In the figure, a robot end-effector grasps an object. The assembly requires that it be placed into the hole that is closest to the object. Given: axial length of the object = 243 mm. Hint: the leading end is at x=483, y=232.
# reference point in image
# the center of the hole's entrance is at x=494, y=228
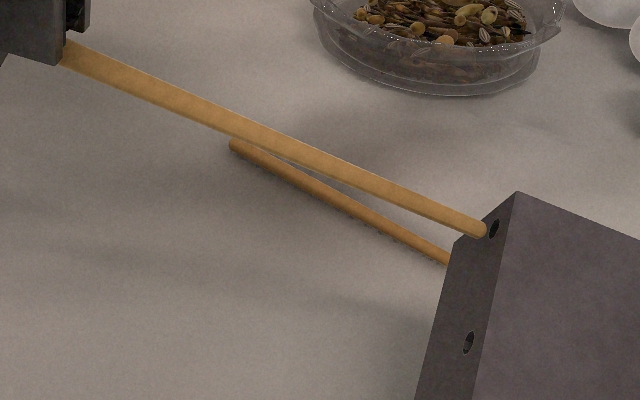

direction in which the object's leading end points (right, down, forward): [0.91, 0.38, 0.19]
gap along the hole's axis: 3.0 mm
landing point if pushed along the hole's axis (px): x=494, y=236
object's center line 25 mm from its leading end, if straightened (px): x=398, y=197
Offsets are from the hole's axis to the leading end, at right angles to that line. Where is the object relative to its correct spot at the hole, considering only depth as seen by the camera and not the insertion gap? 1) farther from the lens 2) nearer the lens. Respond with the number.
2
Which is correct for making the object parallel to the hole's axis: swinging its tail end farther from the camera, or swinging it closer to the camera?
farther
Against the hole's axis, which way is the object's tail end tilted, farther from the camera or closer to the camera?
closer
